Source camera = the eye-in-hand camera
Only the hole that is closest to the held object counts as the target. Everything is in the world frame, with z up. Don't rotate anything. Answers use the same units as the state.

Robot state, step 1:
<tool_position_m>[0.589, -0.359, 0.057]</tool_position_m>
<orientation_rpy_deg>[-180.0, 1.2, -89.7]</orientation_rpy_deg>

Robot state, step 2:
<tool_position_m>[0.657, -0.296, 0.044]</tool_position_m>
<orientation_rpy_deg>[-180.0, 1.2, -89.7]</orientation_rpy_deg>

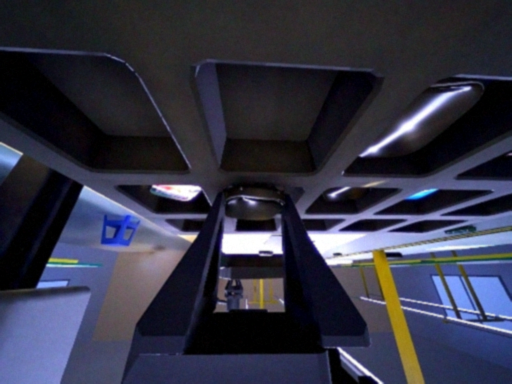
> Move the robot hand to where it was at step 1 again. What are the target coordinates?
[0.589, -0.359, 0.057]
